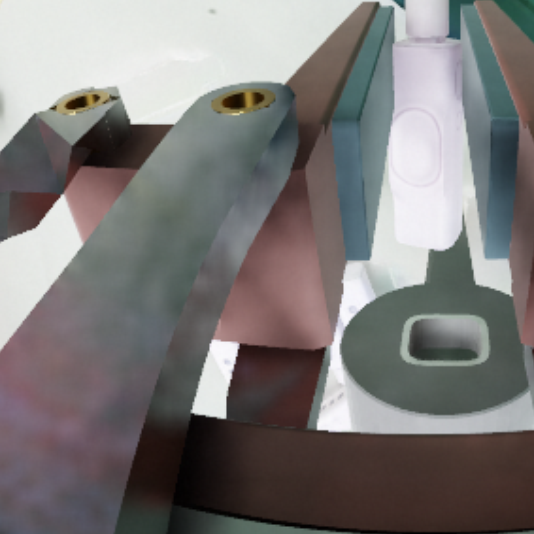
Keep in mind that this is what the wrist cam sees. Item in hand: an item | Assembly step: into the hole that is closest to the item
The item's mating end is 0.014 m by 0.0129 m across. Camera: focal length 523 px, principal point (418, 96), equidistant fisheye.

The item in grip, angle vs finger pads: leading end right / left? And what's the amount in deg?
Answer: 0°
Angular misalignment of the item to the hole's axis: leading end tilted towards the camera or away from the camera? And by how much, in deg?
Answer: Away, 1°
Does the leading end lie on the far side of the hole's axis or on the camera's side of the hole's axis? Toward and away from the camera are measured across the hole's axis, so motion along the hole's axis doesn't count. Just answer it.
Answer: Far side
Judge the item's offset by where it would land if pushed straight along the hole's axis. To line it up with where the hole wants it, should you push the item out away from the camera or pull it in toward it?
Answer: Pull in
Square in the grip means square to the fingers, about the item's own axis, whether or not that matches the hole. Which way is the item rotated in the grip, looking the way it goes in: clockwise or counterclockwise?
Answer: clockwise
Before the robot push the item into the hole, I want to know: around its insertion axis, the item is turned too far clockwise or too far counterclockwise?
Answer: Too far clockwise
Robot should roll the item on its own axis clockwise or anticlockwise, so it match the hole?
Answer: anticlockwise
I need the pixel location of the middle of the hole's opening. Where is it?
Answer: (445, 338)
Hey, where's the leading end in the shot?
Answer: (429, 236)
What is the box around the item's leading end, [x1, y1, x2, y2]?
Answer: [395, 221, 461, 252]
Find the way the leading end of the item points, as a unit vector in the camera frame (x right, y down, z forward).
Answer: [0.02, 0.97, 0.25]
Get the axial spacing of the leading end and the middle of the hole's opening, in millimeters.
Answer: 21 mm
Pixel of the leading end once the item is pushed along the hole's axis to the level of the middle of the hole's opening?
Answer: (430, 307)
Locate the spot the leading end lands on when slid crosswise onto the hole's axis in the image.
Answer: (445, 264)
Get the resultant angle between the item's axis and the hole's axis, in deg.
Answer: 1°
